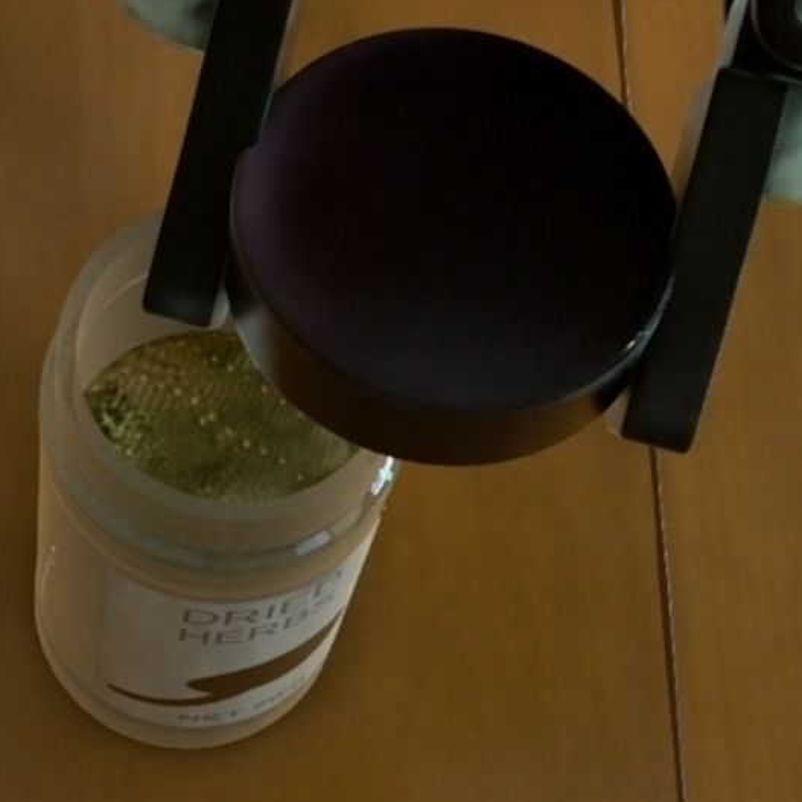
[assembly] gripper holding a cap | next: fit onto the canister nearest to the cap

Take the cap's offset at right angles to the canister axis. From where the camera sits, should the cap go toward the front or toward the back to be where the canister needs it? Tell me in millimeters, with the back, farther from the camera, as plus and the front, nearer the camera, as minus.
-4.6 mm
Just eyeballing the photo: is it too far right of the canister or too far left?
It's too far right.
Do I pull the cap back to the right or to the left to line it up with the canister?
left
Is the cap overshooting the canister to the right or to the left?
right
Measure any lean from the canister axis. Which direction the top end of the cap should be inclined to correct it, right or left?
It should be inclined to the right.
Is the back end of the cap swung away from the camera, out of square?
Yes
